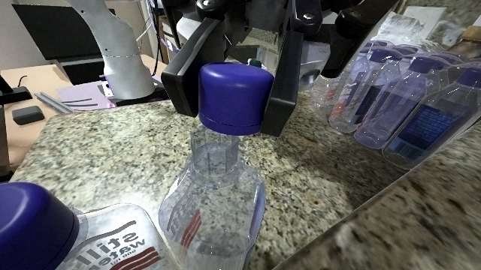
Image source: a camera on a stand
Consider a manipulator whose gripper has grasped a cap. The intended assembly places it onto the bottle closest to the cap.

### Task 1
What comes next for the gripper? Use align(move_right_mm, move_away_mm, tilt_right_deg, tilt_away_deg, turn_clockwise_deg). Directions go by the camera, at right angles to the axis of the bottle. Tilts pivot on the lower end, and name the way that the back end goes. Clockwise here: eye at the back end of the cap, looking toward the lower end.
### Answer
align(-8.5, 1.7, -4, -6, 0)
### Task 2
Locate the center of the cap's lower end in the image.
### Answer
[233, 117]
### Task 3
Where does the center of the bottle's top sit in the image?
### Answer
[214, 136]
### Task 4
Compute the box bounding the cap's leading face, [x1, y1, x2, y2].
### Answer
[198, 104, 265, 136]
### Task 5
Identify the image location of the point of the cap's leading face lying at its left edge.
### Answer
[198, 115]
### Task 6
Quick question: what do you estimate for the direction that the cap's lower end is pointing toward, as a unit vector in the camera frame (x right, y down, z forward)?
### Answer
[-0.13, 0.84, 0.53]
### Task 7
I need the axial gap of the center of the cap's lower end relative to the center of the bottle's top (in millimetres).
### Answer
11.6
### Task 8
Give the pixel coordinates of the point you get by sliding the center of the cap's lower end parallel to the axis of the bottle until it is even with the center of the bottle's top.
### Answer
[232, 138]
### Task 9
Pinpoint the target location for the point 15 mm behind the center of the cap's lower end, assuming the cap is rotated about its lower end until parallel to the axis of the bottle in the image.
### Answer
[234, 84]
